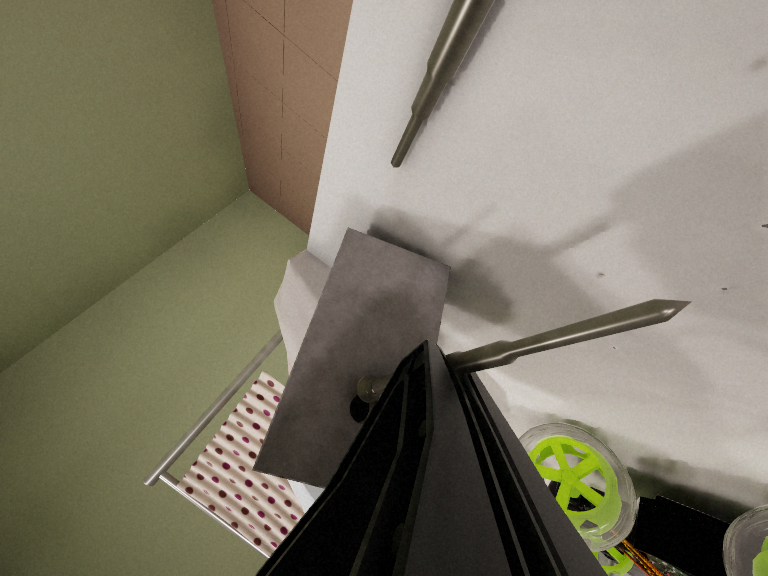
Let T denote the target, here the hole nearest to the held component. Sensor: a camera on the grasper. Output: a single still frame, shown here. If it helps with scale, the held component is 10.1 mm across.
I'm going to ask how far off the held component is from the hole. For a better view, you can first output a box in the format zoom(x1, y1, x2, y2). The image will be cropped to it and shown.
zoom(320, 340, 430, 450)
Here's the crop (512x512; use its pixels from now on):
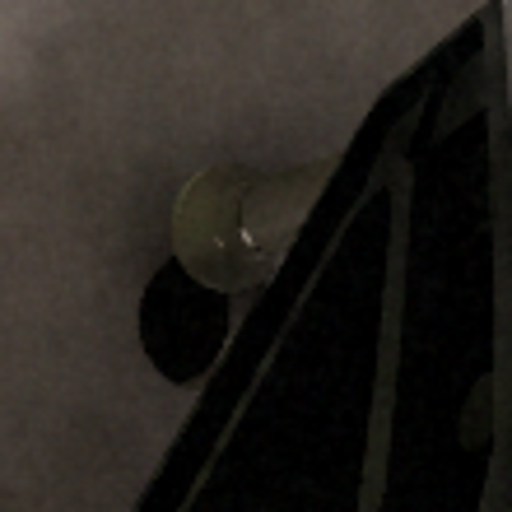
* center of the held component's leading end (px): (224, 227)
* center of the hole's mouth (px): (204, 317)
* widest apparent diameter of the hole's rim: 144 px
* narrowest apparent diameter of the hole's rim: 130 px
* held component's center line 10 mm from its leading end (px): (271, 215)
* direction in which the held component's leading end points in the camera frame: [-0.42, 0.39, 0.82]
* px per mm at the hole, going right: 11.2
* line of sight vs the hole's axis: 12 deg
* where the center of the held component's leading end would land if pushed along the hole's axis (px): (211, 231)
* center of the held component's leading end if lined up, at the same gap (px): (217, 317)
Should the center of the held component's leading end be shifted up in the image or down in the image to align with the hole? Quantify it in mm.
down, 7.1 mm
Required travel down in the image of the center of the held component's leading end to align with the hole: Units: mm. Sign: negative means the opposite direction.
7.1
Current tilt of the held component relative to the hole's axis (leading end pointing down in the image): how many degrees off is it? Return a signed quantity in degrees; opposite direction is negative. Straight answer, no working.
2
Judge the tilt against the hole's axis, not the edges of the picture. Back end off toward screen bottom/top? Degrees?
Toward screen top, 2°
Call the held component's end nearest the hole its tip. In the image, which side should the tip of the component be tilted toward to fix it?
Right
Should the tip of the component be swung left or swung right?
It should be swung right.
